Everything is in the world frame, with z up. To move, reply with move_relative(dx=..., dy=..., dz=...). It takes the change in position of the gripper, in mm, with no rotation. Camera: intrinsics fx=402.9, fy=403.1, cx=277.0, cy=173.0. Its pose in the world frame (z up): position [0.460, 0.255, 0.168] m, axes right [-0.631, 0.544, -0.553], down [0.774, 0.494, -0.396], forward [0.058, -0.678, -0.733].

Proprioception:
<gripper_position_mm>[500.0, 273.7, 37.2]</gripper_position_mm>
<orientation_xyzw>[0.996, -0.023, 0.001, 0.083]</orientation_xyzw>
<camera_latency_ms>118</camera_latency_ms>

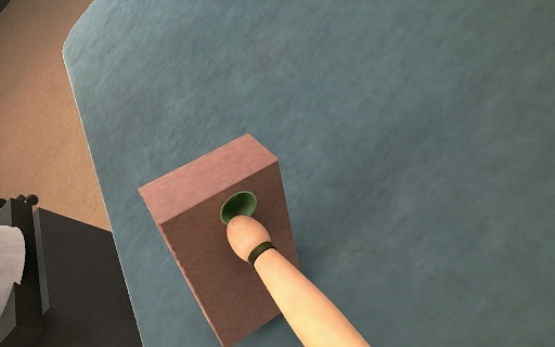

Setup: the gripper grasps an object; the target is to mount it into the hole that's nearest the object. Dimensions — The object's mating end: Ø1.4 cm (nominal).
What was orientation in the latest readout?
[0.996, -0.023, 0.001, 0.083]
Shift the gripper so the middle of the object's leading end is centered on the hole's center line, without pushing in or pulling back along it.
move_relative(dx=-4.8, dy=0.0, dz=1.1)
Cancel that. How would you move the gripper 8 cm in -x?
move_relative(dx=-80.0, dy=0.0, dz=0.0)
